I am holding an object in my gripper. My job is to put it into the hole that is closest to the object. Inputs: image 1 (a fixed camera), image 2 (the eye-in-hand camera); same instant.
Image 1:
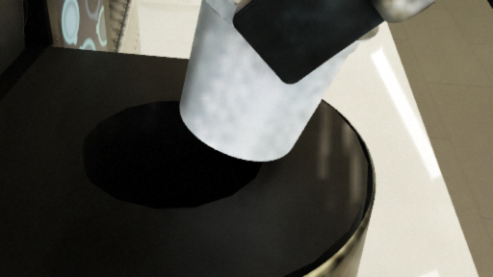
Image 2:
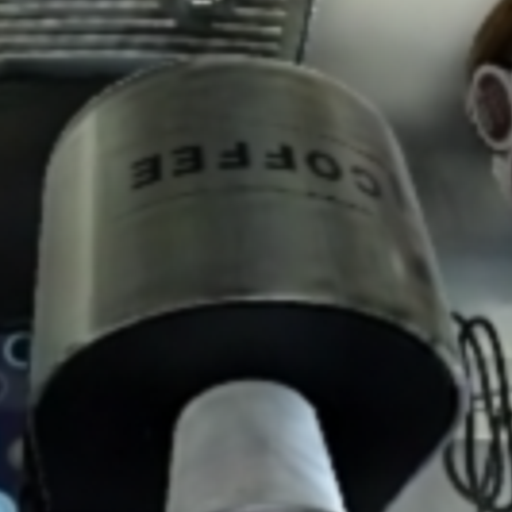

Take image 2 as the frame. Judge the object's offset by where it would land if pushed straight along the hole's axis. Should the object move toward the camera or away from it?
away
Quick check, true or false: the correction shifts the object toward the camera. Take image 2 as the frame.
False
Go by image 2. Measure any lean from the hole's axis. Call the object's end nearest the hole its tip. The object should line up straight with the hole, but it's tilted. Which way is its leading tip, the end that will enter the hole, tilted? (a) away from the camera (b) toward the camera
a
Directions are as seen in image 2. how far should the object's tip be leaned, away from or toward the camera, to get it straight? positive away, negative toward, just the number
-15.8°
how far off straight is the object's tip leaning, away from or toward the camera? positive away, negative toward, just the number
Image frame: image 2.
+15.8°
